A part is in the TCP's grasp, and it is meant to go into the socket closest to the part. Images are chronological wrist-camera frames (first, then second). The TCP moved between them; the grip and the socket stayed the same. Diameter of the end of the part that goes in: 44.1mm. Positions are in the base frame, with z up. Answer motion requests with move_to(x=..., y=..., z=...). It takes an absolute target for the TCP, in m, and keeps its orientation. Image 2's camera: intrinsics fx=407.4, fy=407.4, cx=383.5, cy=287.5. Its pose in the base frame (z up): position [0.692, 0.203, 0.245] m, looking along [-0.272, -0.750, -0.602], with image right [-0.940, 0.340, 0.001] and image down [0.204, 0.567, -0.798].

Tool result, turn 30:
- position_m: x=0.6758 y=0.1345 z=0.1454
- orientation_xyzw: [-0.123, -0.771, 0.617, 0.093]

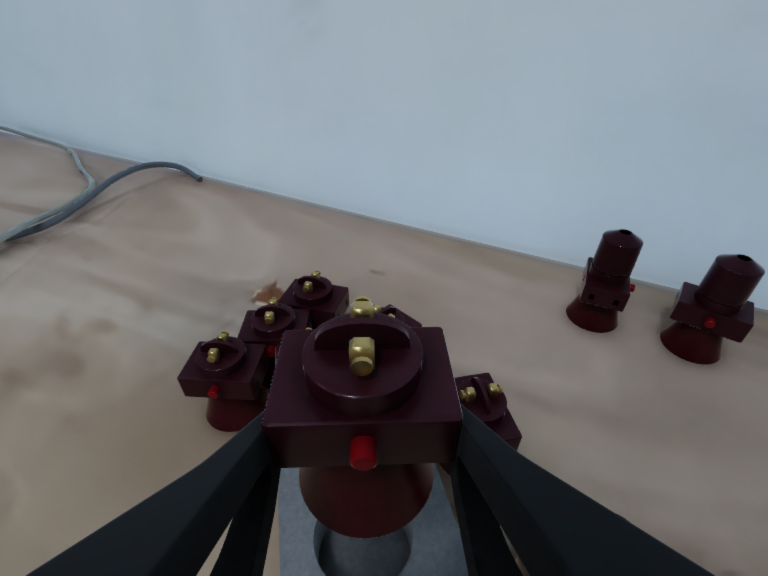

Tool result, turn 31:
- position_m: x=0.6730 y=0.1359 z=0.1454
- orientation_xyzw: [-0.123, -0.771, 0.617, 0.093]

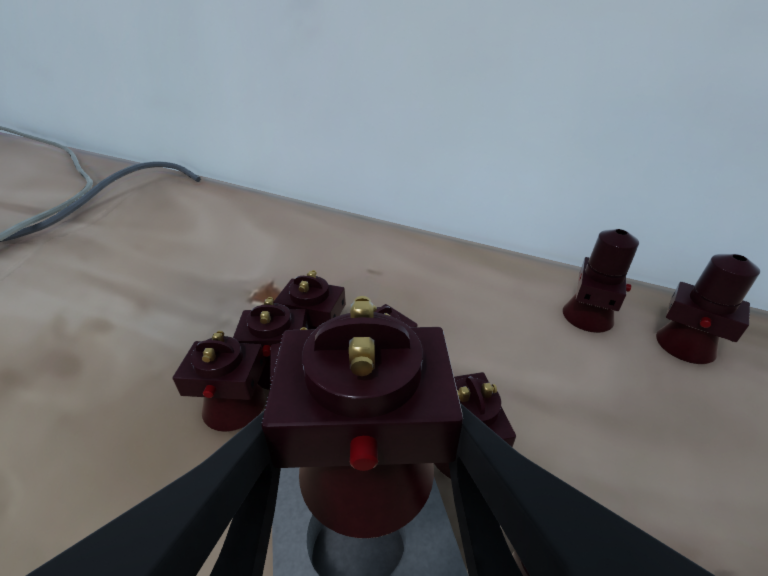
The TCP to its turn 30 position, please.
move_to(x=0.6758, y=0.1345, z=0.1454)
